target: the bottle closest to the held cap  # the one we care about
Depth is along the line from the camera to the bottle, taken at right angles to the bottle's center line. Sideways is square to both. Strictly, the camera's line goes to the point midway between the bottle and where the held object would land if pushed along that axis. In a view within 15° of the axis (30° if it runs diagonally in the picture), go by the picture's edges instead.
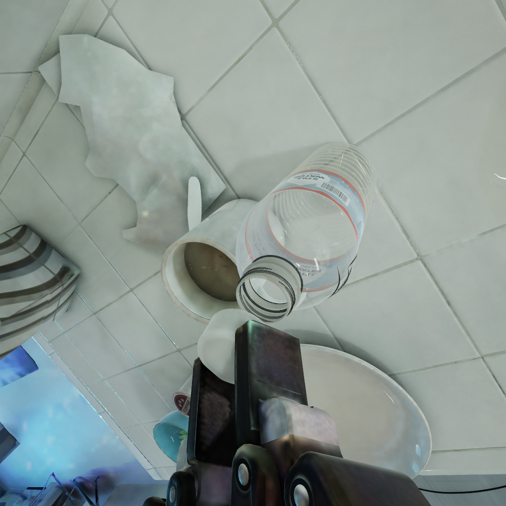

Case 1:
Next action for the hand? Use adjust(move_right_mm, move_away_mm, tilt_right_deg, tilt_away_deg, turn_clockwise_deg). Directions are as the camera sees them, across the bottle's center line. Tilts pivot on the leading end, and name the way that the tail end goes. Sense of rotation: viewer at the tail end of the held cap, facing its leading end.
adjust(-0.4, -1.9, -3, -2, 0)

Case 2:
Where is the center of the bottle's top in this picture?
(261, 301)

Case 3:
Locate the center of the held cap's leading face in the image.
(241, 336)

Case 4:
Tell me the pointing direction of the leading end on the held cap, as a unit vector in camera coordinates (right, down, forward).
[0.39, -0.51, 0.77]

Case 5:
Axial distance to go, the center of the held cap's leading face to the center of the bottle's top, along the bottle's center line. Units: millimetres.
21.6 mm

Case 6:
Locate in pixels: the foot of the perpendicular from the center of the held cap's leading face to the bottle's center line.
(242, 332)

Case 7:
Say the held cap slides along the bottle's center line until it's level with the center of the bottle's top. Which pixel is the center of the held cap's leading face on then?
(260, 304)

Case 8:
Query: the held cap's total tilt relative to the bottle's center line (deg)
3.5°
